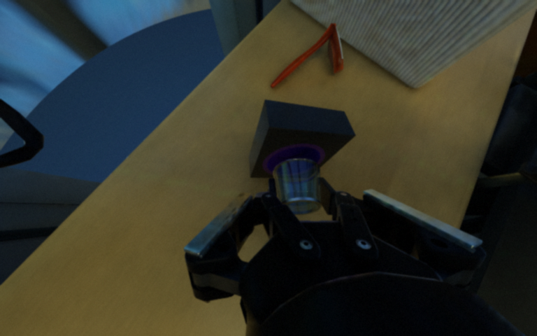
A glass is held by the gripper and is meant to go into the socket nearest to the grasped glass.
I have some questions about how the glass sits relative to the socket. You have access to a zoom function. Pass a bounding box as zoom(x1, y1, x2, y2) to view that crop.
zoom(250, 110, 350, 210)
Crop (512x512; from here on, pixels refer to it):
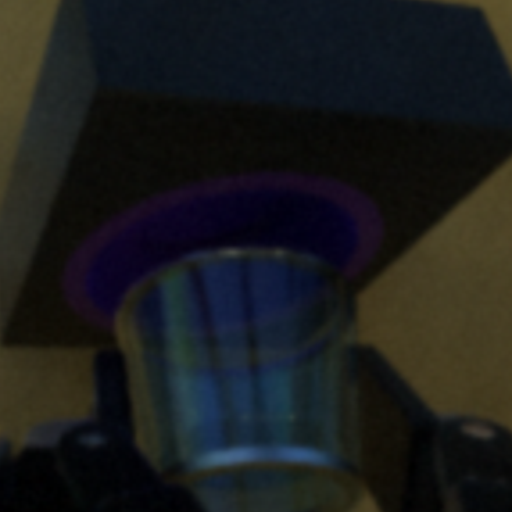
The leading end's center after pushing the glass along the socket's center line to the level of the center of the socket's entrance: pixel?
(227, 288)
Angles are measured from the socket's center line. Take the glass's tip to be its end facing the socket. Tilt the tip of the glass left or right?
Left
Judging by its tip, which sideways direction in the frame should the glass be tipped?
Left
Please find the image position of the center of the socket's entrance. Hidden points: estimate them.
(220, 269)
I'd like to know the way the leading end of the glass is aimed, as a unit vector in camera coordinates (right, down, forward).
[0.00, -0.82, 0.57]
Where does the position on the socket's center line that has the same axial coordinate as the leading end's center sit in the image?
(227, 299)
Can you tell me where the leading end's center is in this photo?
(233, 317)
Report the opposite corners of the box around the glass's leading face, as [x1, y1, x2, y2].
[115, 243, 356, 375]
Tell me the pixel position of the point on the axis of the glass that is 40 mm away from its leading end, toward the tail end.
(254, 503)
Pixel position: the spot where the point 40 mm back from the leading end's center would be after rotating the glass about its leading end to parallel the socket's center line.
(276, 509)
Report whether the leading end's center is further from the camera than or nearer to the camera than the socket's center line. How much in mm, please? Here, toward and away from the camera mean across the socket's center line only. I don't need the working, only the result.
further, 9.2 mm
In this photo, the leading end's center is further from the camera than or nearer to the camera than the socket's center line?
further
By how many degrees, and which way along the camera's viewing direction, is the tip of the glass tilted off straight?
8° away from the camera
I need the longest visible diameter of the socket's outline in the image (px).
277 px
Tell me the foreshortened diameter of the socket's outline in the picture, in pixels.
129 px
